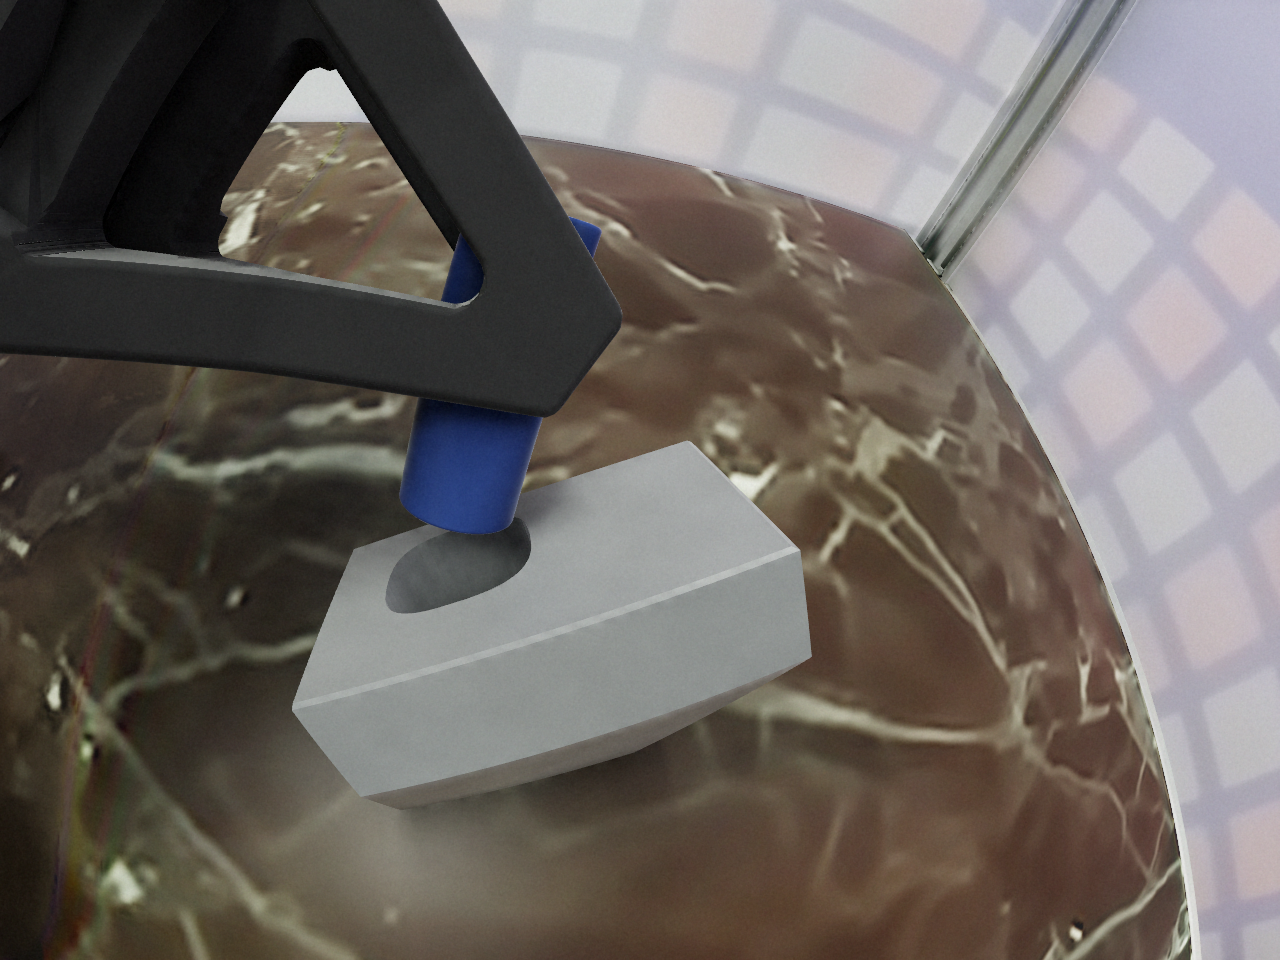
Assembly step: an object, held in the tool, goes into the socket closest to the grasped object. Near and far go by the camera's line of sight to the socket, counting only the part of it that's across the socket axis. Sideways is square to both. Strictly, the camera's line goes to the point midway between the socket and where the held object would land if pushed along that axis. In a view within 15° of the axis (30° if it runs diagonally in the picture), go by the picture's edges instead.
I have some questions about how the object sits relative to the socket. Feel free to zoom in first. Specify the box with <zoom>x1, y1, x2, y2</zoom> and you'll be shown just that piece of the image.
<zoom>320, 350, 650, 680</zoom>
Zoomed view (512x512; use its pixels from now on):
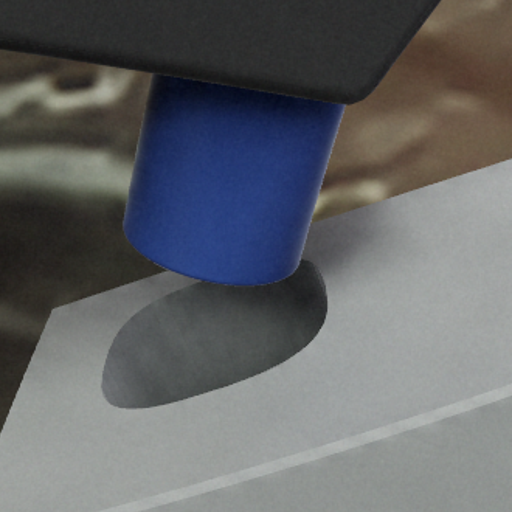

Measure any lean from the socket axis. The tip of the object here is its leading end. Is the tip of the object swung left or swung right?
It's swung left.

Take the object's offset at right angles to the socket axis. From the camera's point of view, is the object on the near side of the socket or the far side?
The far side.
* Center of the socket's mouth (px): (212, 327)
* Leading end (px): (211, 242)
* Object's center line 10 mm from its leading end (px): (235, 134)
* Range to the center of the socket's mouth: 8.2 cm
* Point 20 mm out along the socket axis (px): (127, 120)
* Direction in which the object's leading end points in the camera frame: [-0.31, 0.91, 0.29]
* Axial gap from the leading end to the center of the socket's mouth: 7.2 mm
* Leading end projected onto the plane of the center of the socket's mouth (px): (240, 311)
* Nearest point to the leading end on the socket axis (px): (182, 257)
